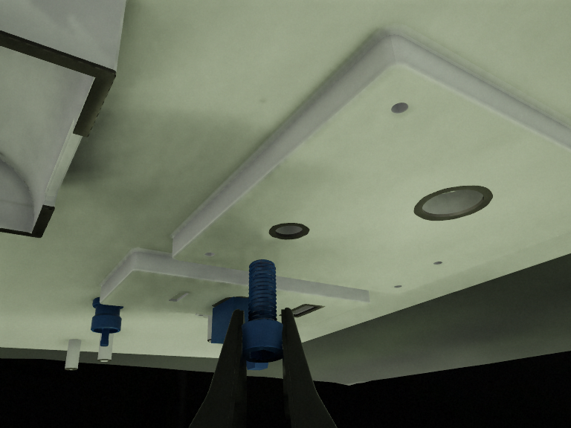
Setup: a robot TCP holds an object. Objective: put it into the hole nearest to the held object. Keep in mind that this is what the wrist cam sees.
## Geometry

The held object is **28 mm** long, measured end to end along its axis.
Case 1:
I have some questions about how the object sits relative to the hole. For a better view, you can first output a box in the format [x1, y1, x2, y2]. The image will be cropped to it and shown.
[130, 180, 330, 380]
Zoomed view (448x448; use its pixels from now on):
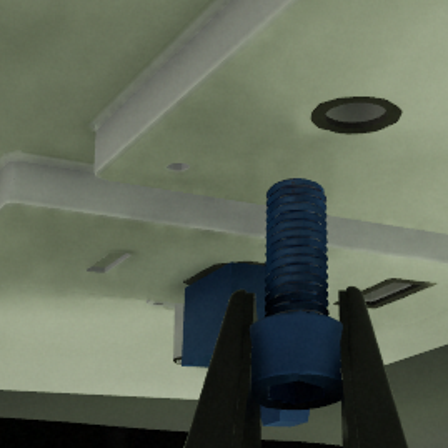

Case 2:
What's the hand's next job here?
Swing the object's back end 10.4° further from the camera, pivoting on its leading end. Move the object 8.8 mm to the right and 3.5 mm nearer to the camera. Then slide it straight in.
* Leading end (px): [296, 193]
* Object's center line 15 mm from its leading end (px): [296, 294]
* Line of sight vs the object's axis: 59.9°
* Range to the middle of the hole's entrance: 14.8 cm
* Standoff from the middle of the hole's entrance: 9.8 mm
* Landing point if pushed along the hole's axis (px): [294, 128]
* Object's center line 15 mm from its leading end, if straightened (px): [299, 301]
